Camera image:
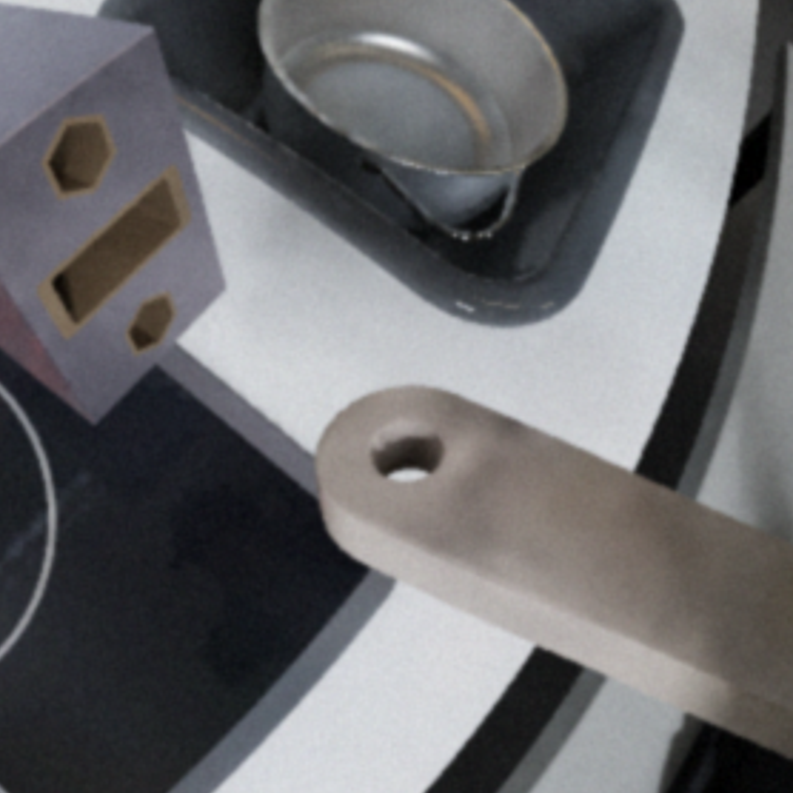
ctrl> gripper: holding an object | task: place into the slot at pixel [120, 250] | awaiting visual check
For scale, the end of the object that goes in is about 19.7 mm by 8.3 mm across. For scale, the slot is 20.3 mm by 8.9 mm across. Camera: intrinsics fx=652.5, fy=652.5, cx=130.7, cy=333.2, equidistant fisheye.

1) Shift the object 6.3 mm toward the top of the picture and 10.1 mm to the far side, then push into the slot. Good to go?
Not yet. That move goes the wrong way. Tilt the object's tail end 7° toward the bottom of the picture and 12° to the far side, pivoting on its leading end. Twist it 9° counterclockwise, as seen from its tail end. Move the object 6.3 mm toward the top of the picture and 10.1 mm to the near side. Then push it straight in.

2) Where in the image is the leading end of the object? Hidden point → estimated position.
x=335, y=441

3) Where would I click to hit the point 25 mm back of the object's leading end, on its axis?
x=533, y=532

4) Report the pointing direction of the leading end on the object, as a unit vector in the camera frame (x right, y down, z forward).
[-0.62, -0.27, 0.74]

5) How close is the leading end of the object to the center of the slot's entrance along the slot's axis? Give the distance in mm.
32.8 mm

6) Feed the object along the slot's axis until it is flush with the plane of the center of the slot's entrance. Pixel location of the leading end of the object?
x=136, y=316
